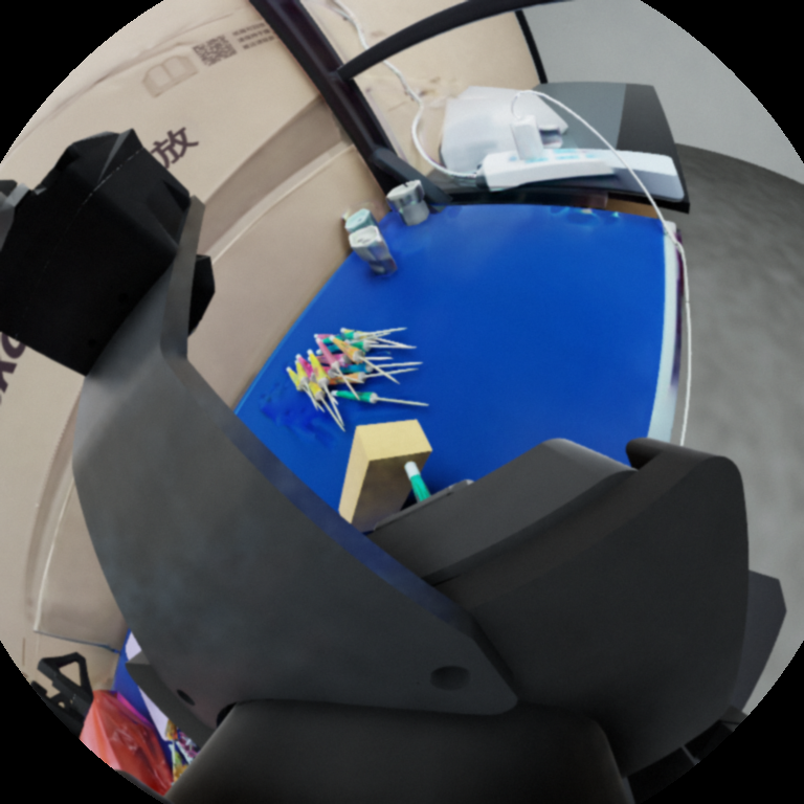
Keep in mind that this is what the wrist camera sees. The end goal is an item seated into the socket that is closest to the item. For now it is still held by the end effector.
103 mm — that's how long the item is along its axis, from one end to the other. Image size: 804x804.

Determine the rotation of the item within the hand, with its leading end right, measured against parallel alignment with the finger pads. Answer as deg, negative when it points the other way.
-2

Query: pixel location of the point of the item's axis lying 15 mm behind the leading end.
[420, 490]

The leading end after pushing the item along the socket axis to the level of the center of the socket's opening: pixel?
[407, 460]

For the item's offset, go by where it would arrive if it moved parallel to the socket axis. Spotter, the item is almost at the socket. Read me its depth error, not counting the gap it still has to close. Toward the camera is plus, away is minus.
+4.9 mm

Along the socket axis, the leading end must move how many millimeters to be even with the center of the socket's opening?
1.8 mm

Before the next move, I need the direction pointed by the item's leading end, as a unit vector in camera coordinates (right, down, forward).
[-0.32, -0.67, 0.67]

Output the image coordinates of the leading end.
[409, 463]

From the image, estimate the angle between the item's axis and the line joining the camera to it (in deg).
59 degrees

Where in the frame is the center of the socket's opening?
[409, 465]

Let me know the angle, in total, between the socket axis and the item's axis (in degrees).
3 degrees
